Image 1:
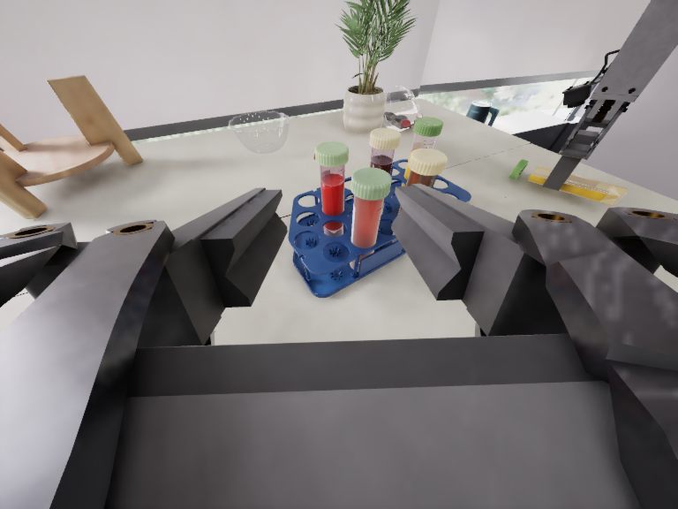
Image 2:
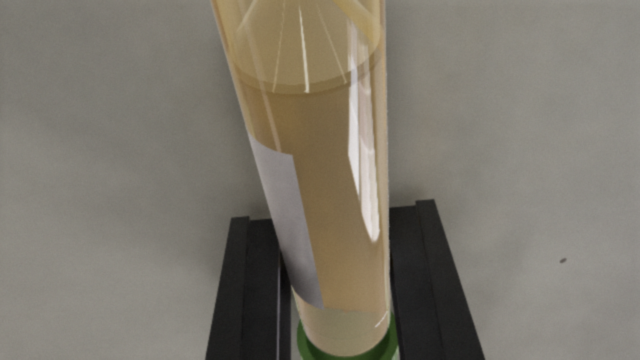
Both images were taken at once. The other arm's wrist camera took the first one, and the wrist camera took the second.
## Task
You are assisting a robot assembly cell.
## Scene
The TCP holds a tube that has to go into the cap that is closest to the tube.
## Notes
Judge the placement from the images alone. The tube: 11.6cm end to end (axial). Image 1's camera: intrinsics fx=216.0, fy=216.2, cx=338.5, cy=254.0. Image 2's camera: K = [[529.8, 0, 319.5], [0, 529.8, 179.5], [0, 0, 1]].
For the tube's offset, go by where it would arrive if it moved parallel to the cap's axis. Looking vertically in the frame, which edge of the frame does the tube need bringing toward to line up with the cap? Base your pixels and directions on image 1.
The bottom edge
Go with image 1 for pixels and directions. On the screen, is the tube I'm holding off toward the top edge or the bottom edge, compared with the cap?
top
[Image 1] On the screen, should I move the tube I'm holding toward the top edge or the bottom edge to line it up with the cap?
bottom
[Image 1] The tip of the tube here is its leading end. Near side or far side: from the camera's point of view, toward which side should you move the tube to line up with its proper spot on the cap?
Far side
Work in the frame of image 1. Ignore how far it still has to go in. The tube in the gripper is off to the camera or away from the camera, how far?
To the camera, 1.2 mm.
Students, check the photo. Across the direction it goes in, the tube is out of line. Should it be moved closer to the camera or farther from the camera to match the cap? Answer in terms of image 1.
Farther
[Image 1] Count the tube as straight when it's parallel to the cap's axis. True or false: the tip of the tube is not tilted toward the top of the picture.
True
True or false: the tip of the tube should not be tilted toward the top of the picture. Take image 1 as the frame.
False
